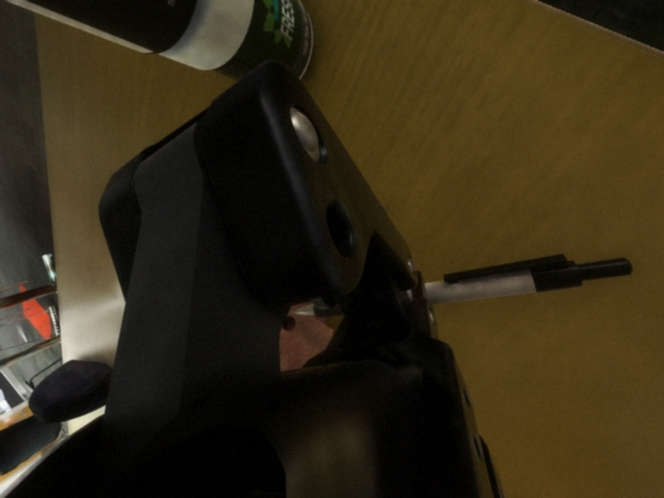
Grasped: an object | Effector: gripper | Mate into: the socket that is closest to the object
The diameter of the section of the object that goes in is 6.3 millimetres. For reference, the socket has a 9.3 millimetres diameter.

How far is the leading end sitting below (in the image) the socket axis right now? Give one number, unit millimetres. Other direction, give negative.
-6

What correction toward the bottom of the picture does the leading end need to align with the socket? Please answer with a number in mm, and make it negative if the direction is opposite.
6

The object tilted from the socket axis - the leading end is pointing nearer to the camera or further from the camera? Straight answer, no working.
Nearer
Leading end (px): (294, 312)
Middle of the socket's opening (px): (289, 323)
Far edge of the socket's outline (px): (295, 322)
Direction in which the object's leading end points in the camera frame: [-0.80, 0.24, 0.55]
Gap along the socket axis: 9 mm
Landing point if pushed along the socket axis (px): (288, 313)
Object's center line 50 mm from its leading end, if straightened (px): (344, 303)
